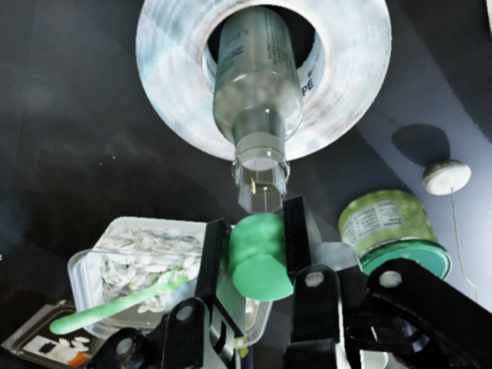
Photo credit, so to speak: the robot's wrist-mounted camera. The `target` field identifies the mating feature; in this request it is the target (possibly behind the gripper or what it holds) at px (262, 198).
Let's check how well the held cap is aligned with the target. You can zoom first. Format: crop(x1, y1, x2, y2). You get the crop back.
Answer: crop(190, 160, 360, 330)
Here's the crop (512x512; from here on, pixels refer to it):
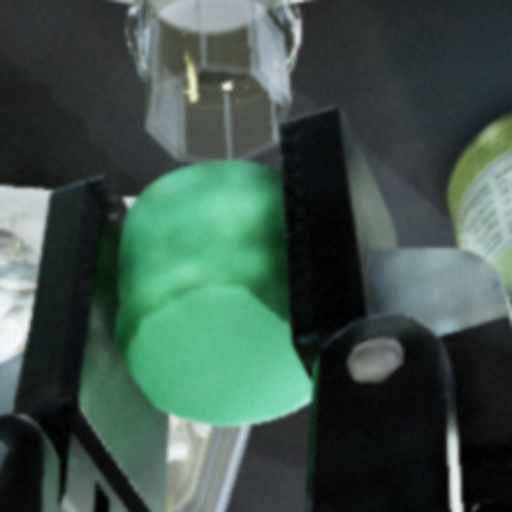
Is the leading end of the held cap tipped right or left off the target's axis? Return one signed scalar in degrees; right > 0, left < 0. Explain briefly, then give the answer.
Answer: Leading end at (224, 238)
10 mm back along its center line: (227, 299)
If it were straight, that would be at (228, 304)
The difference has a component of 0.0 px right
At about 8.74 px/mm, that's 0.0 / 8.74 = 0.0 mm
Its tail end leans asin(0.0 / 10) = 0° that way
=> 0
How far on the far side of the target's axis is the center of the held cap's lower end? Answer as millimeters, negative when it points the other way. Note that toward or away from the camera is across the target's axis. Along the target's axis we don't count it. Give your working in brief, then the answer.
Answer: Leading end at (224, 238), target at (217, 116)
Gap along the axis ≈ 24.9 mm
Pushed straight on, it lands at (218, 97)
Its miss has a component of 19.0 px towards the camera
Scale that way ≈ 5.33 px/mm
Offset = 19.0 / 5.33 = 3.6 mm
=> -3.6
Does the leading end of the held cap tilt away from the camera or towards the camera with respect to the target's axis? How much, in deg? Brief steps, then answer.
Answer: If it were straight, the held cap would be seen about 49° from end-on
It's seen about 44° from end-on
Its tail end leans 49 - 44 = 5° towards the camera, so its leading end points away from the camera
=> 5° away
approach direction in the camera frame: [0.00, -0.67, 0.74]
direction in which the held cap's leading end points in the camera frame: [0.00, -0.59, 0.80]
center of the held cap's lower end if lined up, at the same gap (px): (223, 257)
